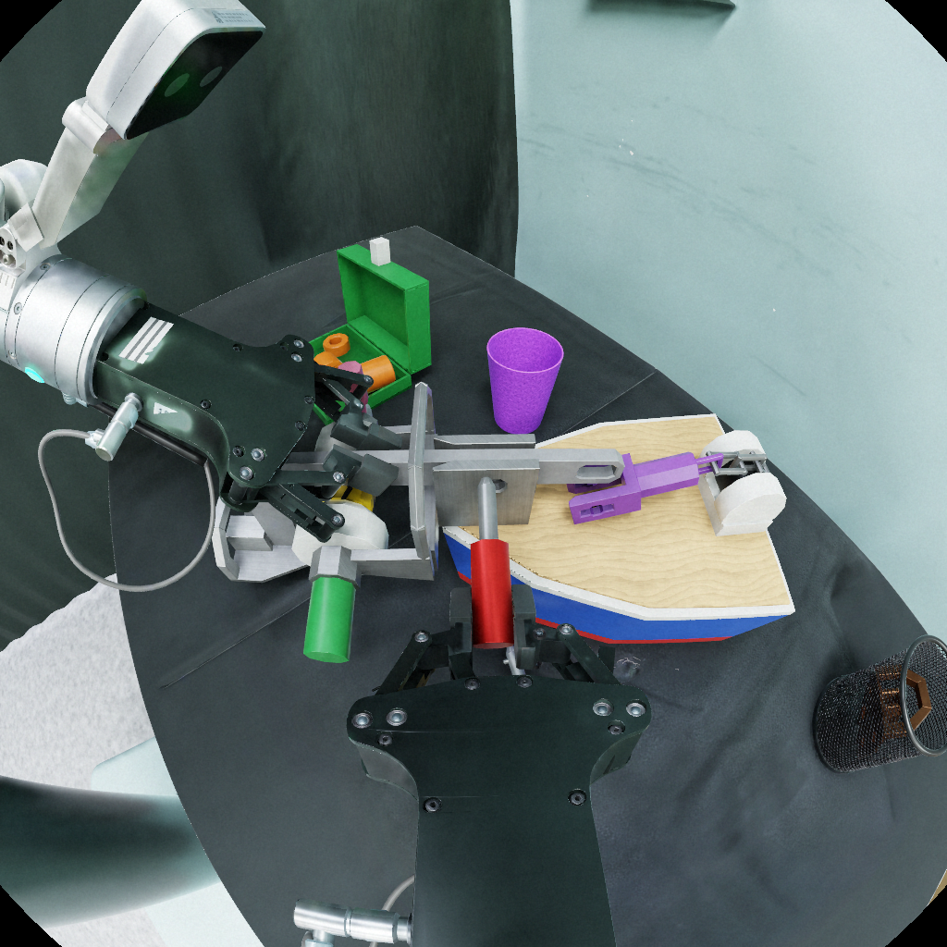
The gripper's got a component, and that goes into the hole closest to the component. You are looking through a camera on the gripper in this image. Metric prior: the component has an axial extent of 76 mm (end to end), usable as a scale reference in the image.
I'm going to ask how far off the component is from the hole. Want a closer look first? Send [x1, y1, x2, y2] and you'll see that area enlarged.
[440, 430, 560, 550]
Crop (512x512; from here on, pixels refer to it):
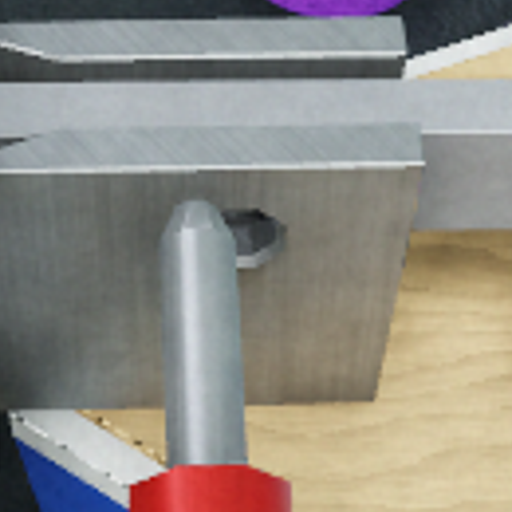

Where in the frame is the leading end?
(194, 207)

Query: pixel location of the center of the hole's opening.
(237, 239)

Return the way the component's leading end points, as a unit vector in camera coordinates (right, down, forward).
[-0.03, -0.85, 0.52]

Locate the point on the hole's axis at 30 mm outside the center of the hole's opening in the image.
(252, 471)

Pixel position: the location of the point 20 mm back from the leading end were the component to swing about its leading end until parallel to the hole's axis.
(202, 365)

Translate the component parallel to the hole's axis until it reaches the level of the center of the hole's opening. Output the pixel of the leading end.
(193, 185)

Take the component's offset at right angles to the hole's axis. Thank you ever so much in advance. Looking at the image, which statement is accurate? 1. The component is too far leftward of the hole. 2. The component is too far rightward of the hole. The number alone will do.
1

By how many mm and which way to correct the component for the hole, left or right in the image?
5 mm right

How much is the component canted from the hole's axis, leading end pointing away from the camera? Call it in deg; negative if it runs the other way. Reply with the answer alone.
-6

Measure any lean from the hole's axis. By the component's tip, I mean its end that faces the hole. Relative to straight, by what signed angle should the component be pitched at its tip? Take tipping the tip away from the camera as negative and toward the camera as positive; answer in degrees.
-6°

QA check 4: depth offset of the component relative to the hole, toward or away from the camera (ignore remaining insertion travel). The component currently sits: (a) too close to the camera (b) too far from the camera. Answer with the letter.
a

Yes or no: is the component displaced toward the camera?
Yes
